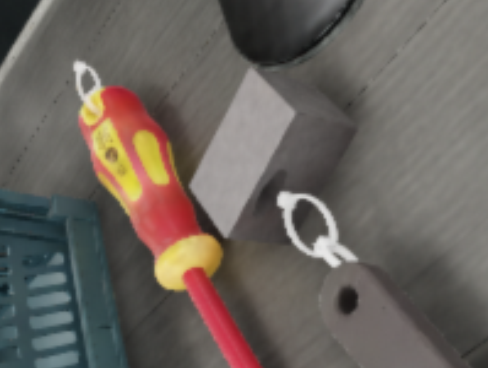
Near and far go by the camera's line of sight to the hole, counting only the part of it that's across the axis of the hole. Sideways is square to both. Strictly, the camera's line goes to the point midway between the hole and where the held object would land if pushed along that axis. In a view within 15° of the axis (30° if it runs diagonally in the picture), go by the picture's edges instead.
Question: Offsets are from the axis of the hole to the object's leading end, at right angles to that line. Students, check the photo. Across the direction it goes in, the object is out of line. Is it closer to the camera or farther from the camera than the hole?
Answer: Farther

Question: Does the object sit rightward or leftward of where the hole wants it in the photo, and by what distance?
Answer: Rightward, 2.8 mm
